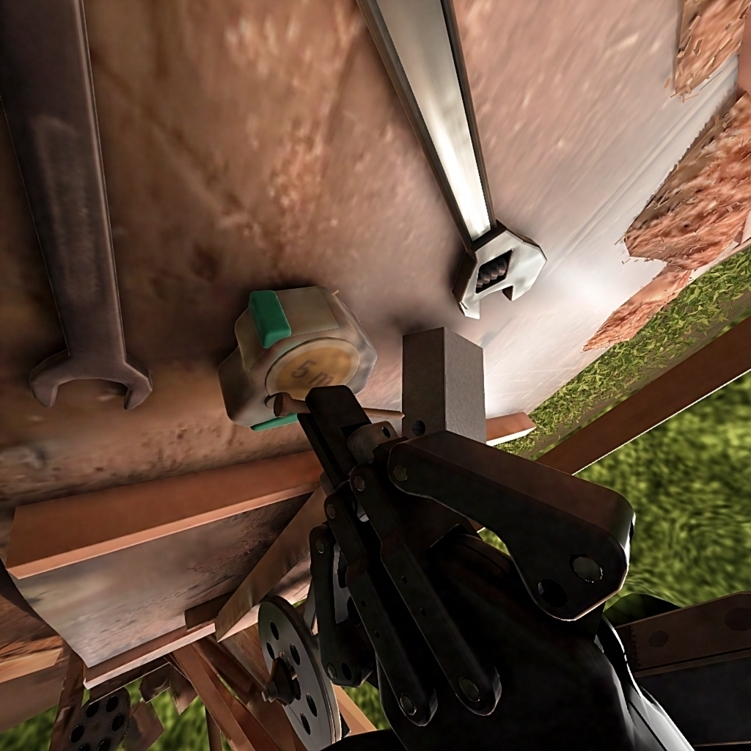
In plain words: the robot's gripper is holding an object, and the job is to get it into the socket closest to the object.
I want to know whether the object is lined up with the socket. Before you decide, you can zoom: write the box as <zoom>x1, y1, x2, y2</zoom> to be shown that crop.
<zoom>350, 360, 460, 470</zoom>
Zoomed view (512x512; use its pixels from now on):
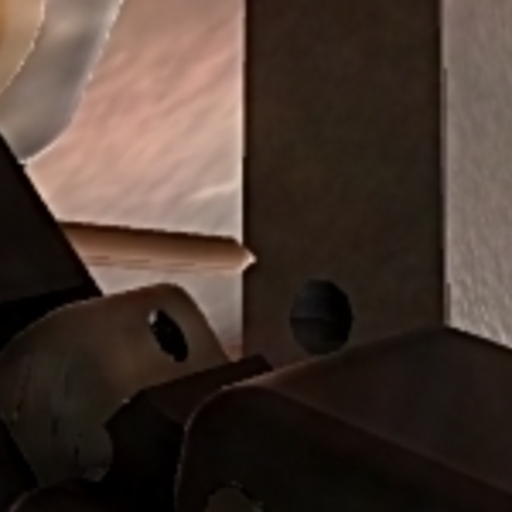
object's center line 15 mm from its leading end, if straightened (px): (176, 251)
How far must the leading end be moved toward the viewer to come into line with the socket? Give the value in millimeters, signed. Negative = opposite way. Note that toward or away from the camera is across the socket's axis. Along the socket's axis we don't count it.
-2.8
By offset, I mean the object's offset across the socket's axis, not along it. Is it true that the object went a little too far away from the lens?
No
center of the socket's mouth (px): (320, 318)
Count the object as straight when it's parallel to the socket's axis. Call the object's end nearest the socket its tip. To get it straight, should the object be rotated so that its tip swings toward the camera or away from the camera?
Away from the camera
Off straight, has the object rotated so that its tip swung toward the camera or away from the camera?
Toward the camera
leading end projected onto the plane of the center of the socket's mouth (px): (342, 267)
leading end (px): (255, 259)
